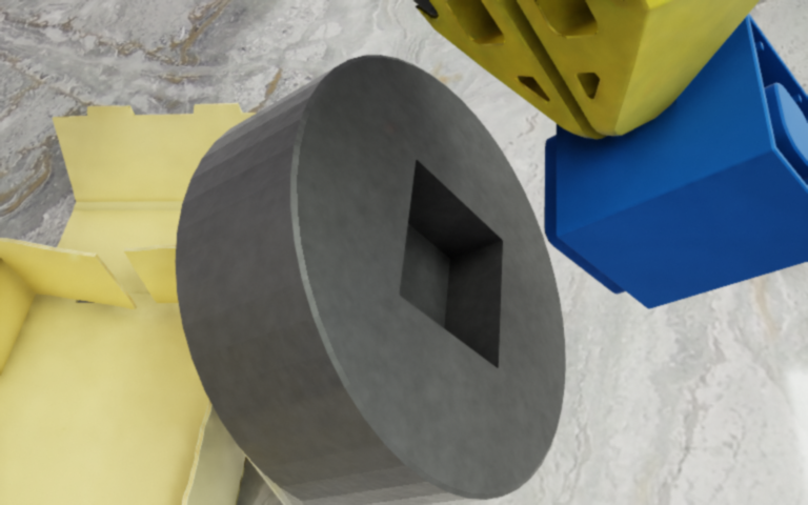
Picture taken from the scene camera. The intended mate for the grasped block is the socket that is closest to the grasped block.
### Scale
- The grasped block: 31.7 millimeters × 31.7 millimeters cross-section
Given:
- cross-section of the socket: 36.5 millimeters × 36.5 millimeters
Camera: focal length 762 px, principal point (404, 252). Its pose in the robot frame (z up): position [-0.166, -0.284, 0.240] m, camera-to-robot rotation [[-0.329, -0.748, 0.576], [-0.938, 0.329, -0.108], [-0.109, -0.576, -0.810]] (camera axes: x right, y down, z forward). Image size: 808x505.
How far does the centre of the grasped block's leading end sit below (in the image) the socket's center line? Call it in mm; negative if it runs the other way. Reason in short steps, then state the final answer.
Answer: Leading end at (582, 216), socket at (457, 264)
Gap along the axis ≈ 32.2 mm
Pushed straight in, it lands at (453, 261)
Its miss has a component of 4.0 px up in the image
Scale that way ≈ 4.39 px/mm
Offset = 4.0 / 4.39 = 0.9 mm
So: -0.9
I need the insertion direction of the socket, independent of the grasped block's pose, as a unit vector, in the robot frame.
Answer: [0.36, 0.76, -0.53]
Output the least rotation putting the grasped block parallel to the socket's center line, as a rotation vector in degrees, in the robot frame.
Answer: [6, -2, 1]
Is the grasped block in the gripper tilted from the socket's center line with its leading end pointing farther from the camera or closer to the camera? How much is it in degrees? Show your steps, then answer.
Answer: Leading end at (582, 216)
30 mm back along its center line: (725, 158)
If it were straight, that would be at (731, 164)
The difference has a component of 3.0 px closer to the camera
At about 1.06 px/mm, that's 3.0 / 1.06 = 2.8 mm
Its back end leans asin(2.8 / 30) = 5° that way, so its leading end points farther from the camera
So: 5° farther
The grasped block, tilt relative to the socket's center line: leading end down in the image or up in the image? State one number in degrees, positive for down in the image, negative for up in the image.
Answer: 3
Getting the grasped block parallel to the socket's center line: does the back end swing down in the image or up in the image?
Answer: down
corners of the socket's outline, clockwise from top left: (416, 158), (502, 240), (498, 368), (399, 294)
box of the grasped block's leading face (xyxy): [542, 133, 620, 300]
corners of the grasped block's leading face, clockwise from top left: (544, 133), (614, 197), (620, 300), (542, 239)
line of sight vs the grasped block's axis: 64°
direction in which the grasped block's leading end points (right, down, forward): [-0.71, 0.32, 0.63]
